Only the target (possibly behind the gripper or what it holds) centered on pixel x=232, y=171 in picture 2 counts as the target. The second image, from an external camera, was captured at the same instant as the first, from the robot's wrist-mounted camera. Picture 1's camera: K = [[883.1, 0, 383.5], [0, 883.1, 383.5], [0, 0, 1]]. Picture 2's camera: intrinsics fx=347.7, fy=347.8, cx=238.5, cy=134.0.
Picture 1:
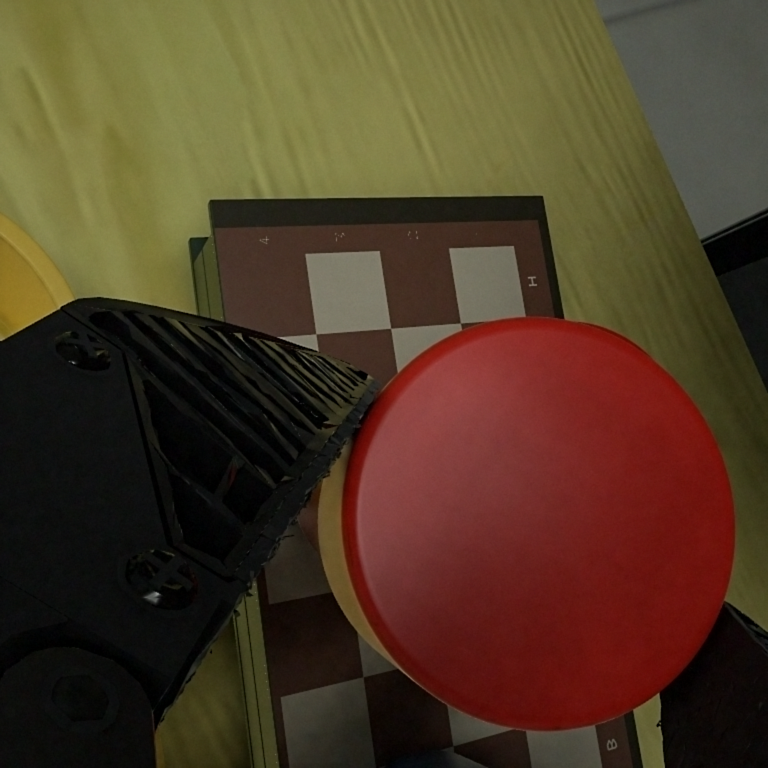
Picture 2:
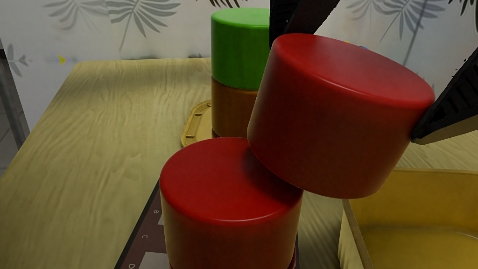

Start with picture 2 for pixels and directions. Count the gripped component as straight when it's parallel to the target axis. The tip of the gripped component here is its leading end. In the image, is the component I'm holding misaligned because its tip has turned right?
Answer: No
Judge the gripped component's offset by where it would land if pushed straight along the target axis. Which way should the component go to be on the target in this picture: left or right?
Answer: left
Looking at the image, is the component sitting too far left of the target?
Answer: No
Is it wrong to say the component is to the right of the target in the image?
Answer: No
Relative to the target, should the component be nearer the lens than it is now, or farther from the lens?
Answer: Nearer
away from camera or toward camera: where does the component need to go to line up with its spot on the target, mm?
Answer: toward camera, 9.5 mm
